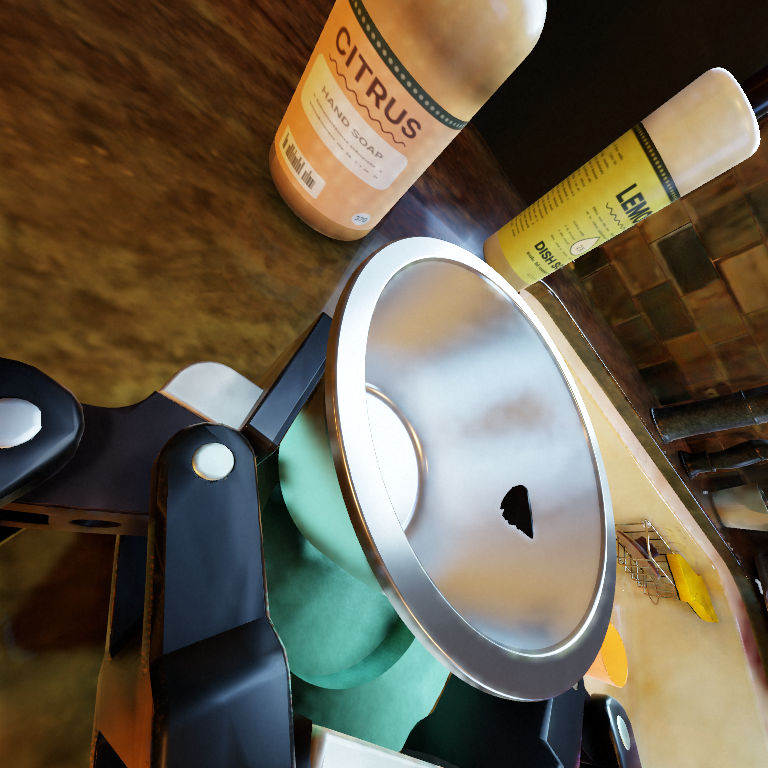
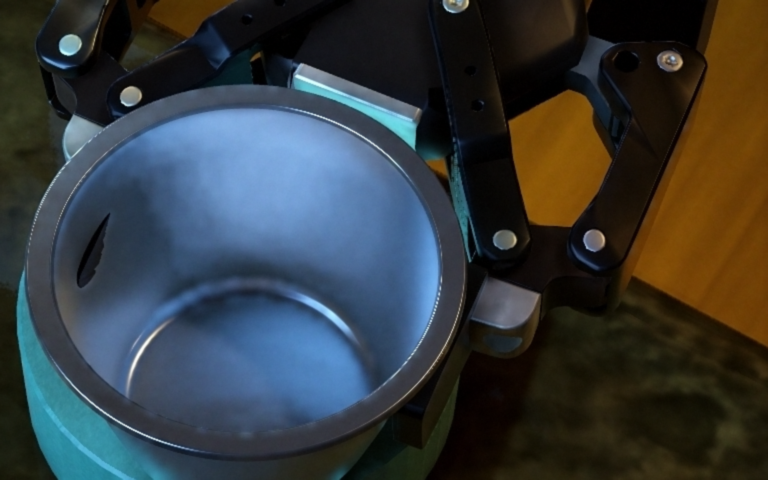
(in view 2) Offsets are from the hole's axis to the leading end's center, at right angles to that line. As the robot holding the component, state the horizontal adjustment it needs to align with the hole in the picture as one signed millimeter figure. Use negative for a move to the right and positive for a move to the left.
+1.1 mm

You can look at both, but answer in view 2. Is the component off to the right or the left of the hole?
It's off to the right.

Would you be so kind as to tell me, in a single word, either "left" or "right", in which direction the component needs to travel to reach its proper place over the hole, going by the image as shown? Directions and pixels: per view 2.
left

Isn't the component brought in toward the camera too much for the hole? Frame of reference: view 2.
Yes
